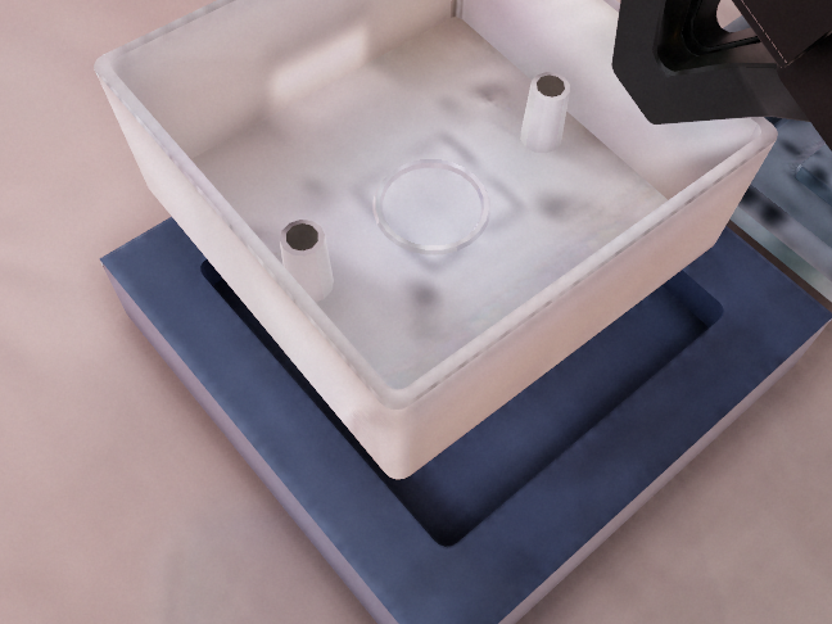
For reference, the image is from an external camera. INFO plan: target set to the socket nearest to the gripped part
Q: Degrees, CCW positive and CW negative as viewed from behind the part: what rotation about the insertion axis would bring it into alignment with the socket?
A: 2°
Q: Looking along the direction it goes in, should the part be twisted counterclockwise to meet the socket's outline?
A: Yes.
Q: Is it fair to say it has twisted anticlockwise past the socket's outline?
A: No
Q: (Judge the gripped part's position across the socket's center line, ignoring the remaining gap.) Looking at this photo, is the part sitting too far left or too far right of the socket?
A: It's sitting too far left.
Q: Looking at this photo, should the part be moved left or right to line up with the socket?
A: It should be moved right.
